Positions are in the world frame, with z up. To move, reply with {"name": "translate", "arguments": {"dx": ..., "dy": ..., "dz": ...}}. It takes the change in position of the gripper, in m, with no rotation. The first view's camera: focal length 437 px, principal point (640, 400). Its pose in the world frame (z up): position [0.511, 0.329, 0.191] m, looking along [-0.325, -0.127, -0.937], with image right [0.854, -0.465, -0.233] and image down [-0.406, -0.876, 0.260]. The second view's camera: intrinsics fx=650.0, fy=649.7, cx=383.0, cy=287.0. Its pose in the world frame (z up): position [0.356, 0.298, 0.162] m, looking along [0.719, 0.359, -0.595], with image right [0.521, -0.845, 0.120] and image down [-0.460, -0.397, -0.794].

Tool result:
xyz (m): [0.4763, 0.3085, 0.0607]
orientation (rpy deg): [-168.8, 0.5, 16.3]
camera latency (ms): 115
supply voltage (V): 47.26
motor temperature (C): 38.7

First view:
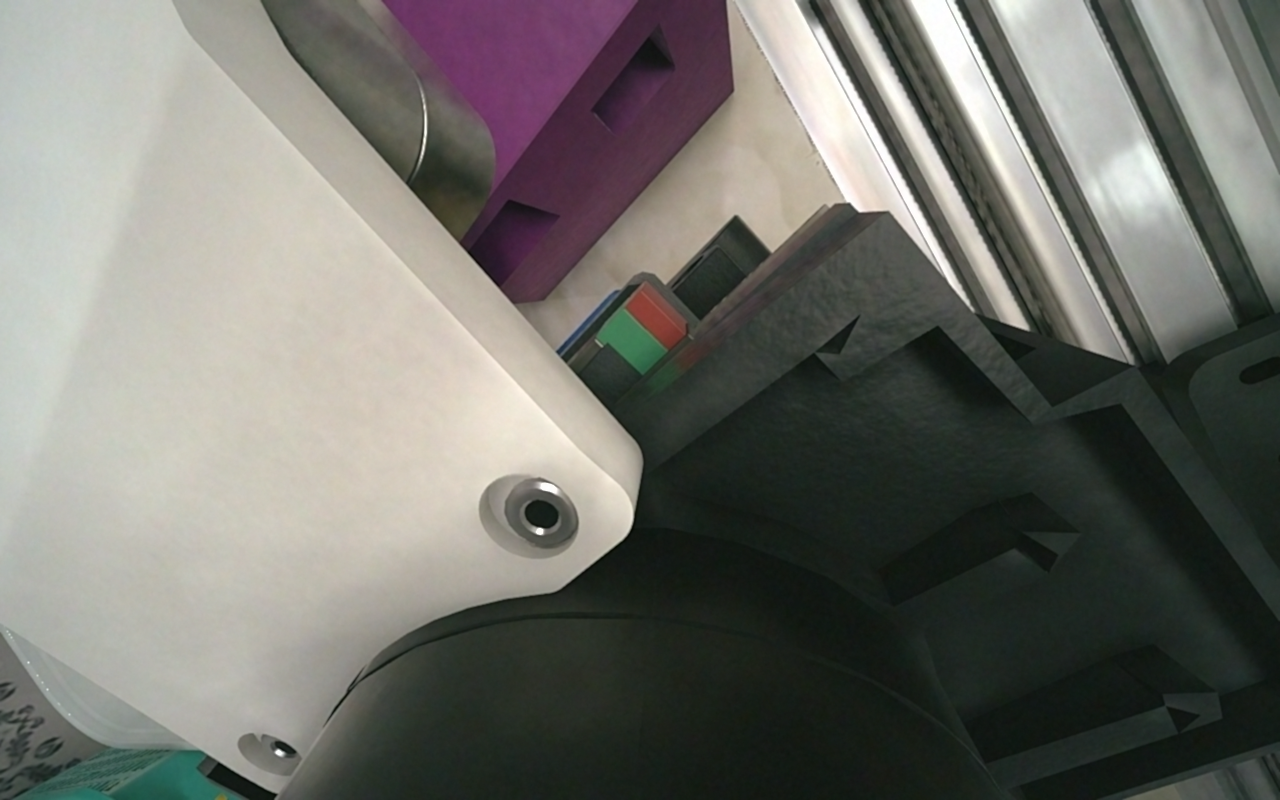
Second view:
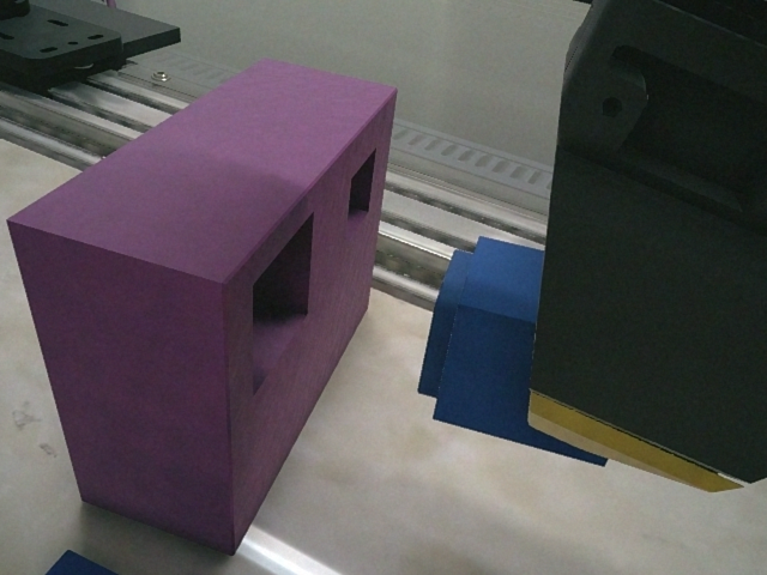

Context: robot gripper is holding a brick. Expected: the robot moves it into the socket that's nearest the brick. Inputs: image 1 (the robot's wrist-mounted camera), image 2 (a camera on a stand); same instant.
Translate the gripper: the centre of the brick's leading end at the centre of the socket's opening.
{"name": "translate", "arguments": {"dx": -0.0156, "dy": 0.0321, "dz": -0.0020}}
